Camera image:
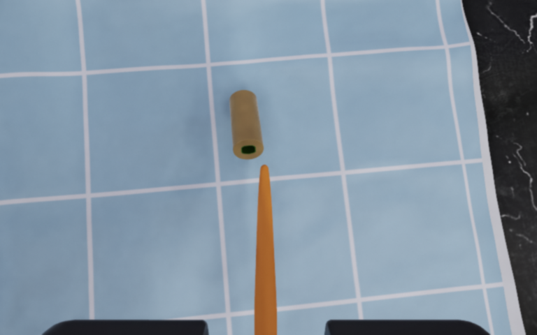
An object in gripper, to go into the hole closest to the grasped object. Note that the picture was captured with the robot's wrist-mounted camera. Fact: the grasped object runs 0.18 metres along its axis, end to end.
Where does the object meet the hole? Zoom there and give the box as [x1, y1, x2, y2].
[220, 120, 320, 220]
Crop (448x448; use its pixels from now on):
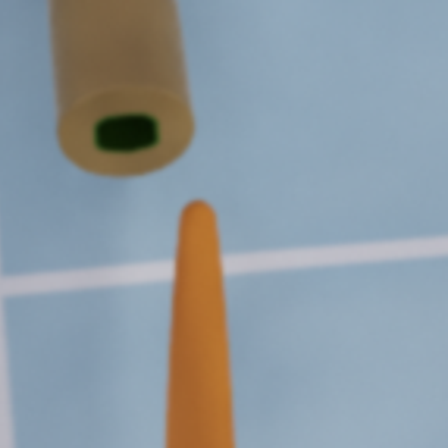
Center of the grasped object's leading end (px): (197, 202)
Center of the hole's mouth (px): (126, 134)
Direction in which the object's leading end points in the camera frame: [-0.01, -0.83, 0.56]
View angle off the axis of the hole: 50°
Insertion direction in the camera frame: [-0.11, -0.78, 0.61]
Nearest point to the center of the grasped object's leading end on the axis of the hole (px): (131, 178)
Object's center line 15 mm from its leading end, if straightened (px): (212, 307)
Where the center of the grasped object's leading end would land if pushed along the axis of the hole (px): (192, 159)
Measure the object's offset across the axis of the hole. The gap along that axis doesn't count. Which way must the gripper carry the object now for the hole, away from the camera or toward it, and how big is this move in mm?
Toward the camera, 6.0 mm.
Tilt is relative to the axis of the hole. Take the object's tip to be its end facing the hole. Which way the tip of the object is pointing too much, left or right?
It points too much to the right.
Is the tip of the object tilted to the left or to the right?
The tip is tilted to the right.
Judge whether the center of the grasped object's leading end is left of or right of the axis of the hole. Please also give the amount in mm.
Right, 7.3 mm
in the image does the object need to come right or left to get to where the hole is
left
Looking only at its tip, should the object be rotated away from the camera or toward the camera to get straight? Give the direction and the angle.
Away from the camera, 3°
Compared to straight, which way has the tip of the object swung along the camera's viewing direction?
Toward the camera
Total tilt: 7°
